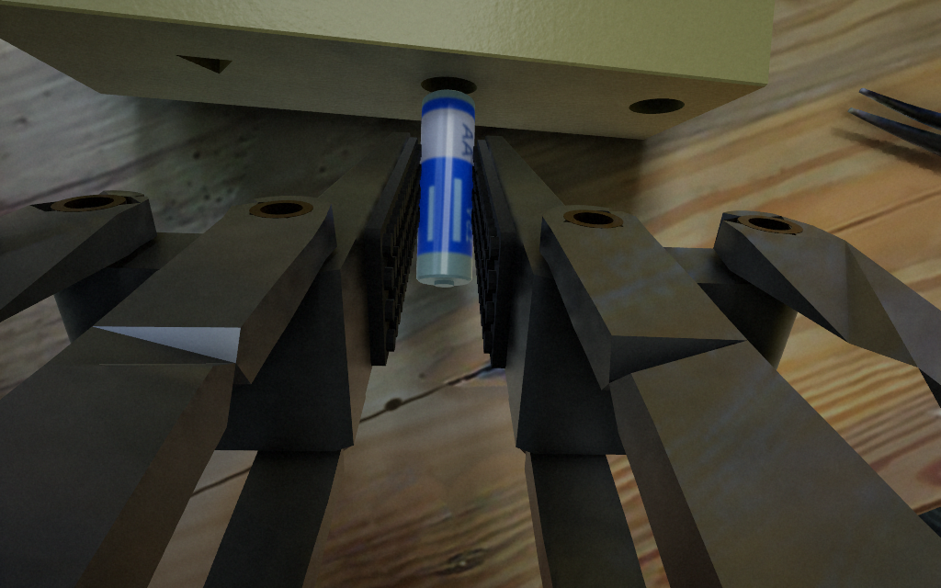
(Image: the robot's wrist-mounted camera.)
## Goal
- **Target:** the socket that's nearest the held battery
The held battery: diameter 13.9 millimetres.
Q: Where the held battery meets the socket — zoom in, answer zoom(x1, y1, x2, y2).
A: zoom(320, 40, 570, 290)
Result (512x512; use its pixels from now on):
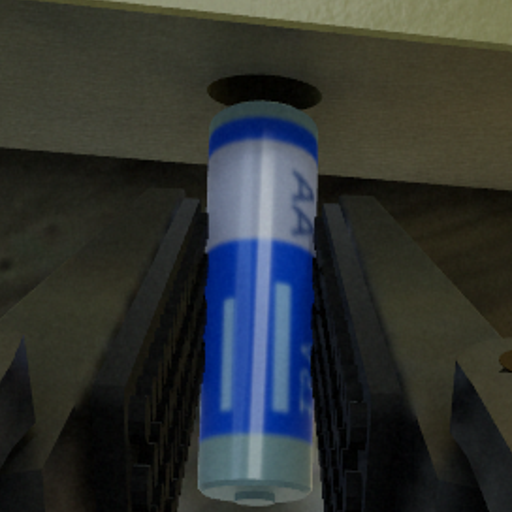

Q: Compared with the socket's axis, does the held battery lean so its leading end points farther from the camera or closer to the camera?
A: farther

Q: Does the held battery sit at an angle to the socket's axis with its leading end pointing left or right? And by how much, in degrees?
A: left, 1°

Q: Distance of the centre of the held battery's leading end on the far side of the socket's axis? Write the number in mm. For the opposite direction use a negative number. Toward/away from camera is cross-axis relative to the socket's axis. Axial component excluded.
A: 0.4

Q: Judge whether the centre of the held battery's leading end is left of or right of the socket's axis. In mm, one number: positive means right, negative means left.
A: 0.0

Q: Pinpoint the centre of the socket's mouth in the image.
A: [264, 94]

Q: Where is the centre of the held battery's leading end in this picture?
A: [263, 127]

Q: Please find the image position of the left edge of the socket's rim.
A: [206, 91]

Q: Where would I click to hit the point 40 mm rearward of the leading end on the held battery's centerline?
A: [256, 430]

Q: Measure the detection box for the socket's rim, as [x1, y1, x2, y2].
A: [206, 74, 322, 112]

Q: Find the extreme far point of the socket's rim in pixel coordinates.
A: [264, 112]

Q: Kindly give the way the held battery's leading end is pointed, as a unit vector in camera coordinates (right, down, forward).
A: [0.02, -0.99, 0.15]

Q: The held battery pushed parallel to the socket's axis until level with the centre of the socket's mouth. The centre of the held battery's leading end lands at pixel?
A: [265, 95]
